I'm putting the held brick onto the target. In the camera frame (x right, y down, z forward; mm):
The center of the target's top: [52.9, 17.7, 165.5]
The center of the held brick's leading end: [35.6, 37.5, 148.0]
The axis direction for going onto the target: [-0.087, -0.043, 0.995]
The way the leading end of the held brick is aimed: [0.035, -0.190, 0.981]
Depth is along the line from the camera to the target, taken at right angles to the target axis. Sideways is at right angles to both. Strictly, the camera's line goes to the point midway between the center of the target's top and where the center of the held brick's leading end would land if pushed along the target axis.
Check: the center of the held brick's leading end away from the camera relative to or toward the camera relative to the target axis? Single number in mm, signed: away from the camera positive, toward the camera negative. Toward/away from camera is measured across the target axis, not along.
-6
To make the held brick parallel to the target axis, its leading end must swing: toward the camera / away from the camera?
Toward
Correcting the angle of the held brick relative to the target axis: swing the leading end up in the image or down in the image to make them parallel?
Down
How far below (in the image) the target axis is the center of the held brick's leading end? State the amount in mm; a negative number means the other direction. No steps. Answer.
+26
